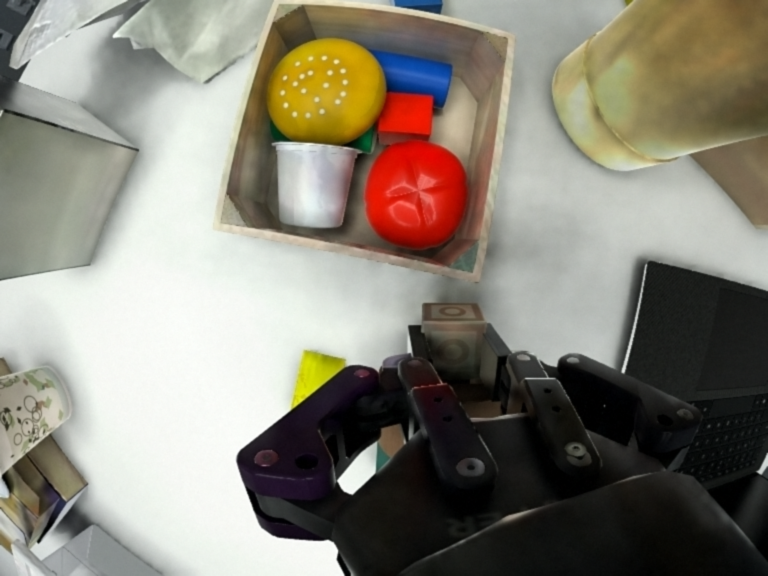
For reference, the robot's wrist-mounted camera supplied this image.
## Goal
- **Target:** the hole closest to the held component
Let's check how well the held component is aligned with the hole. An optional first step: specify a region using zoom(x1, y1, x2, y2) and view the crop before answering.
zoom(380, 300, 520, 440)
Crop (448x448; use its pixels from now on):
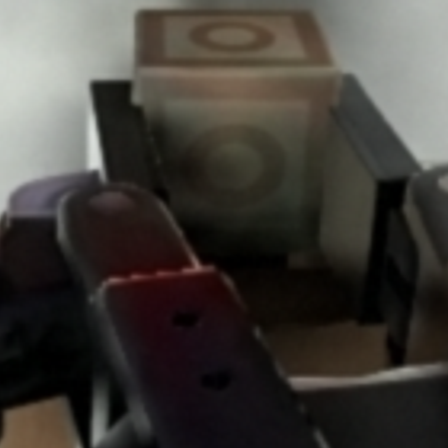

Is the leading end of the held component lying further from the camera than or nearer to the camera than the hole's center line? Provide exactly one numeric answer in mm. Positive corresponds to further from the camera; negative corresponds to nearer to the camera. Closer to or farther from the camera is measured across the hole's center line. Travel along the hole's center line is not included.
-0.2

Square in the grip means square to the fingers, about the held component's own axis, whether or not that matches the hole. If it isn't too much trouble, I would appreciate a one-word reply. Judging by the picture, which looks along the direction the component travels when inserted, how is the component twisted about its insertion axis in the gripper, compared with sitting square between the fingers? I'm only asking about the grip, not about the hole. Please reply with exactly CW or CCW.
CW

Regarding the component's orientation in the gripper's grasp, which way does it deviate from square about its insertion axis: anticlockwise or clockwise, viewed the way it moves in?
Clockwise

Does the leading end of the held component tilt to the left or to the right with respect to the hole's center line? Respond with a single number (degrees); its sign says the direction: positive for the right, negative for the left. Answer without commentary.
1

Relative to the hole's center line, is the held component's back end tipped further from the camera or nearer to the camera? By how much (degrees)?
7° nearer
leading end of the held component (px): [224, 211]
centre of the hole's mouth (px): [219, 229]
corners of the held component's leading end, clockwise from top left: [133, 171], [304, 172], [327, 256], [129, 255]
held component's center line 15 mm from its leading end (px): [228, 124]
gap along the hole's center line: 3.2 mm
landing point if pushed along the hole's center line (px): [222, 230]
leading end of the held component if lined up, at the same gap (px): [220, 211]
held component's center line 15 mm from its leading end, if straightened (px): [231, 120]
